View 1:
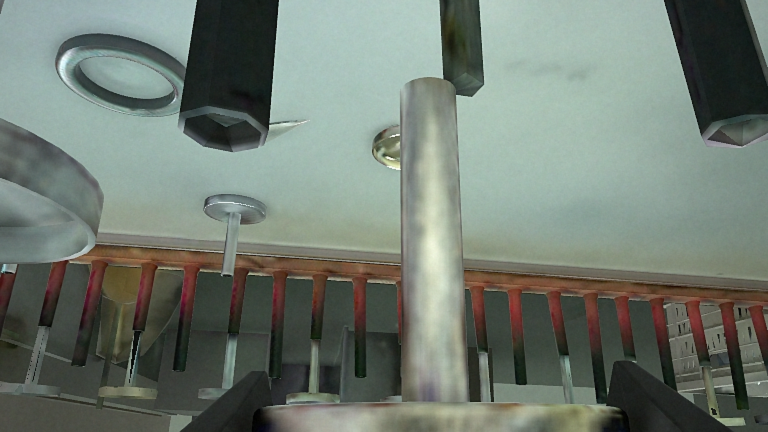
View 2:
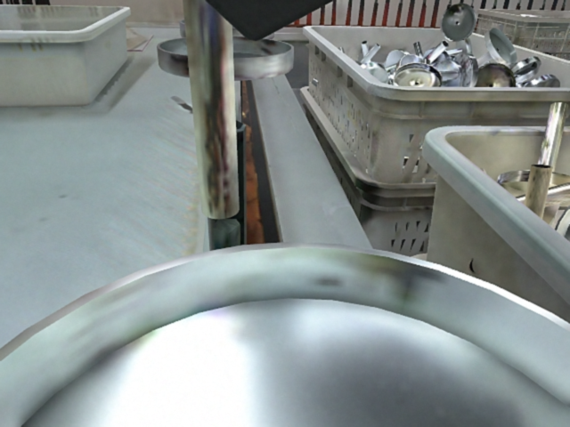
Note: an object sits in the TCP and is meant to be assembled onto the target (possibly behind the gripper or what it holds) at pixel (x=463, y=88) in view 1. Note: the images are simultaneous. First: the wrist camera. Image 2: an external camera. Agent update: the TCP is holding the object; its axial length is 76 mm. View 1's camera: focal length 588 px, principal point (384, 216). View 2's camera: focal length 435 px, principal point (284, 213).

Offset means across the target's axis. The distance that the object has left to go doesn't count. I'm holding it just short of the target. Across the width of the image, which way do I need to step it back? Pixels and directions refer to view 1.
To the right.
